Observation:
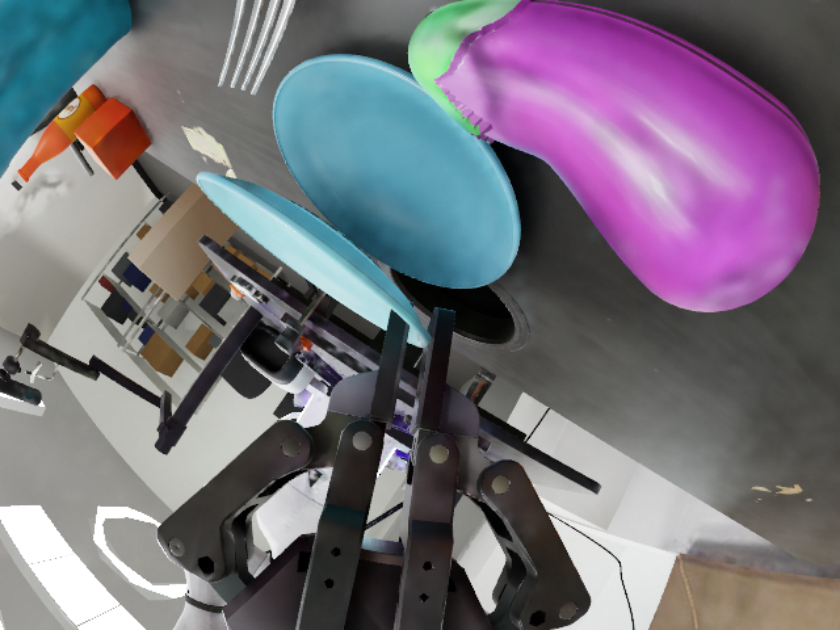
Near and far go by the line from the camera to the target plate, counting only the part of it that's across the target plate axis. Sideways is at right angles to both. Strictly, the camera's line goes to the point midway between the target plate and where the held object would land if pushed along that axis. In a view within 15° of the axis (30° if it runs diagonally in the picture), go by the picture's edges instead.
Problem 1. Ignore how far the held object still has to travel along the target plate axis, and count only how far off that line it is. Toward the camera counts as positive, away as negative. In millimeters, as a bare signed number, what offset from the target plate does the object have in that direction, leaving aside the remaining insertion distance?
-16
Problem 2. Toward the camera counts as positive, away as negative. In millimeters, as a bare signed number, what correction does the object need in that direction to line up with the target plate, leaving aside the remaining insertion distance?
16
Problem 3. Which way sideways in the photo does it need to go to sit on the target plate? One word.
right
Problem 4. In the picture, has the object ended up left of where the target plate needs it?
Yes
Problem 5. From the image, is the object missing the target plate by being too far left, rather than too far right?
Yes
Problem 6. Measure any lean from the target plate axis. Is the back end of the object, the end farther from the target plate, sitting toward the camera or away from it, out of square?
Away from it
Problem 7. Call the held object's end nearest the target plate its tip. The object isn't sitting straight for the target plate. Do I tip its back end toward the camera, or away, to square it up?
Toward
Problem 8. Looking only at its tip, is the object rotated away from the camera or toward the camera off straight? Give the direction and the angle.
Toward the camera, 9°
